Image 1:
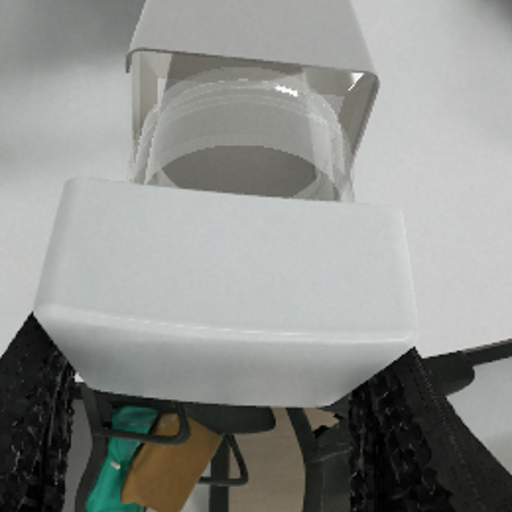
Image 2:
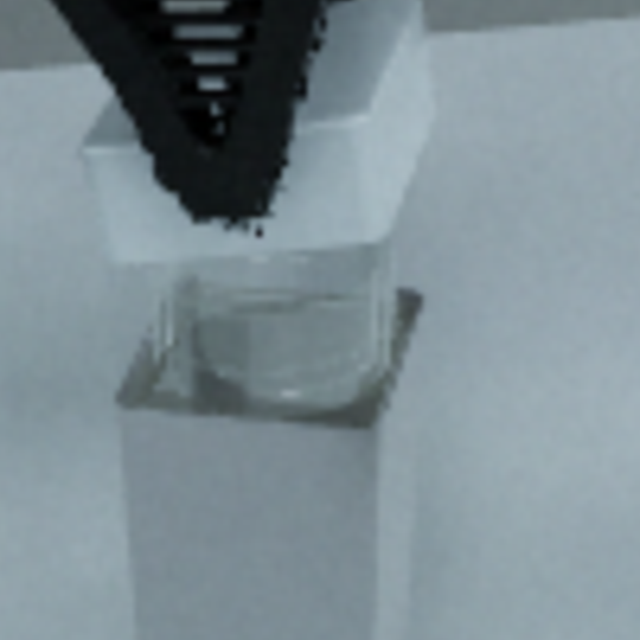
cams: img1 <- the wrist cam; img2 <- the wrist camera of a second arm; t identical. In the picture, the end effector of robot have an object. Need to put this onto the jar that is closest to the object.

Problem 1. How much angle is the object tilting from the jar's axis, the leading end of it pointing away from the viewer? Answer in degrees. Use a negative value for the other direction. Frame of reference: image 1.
-9
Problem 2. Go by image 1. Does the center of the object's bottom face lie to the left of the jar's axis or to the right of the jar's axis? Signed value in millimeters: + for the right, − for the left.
-3
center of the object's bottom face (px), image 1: (223,267)
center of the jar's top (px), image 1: (240,218)
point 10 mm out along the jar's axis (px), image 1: (240,254)
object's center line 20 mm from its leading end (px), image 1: (218,358)
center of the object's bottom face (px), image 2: (273,187)
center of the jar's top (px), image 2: (271,257)
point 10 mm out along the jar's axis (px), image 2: (271,211)
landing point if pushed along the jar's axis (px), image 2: (274,249)
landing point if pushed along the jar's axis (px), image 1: (225,218)
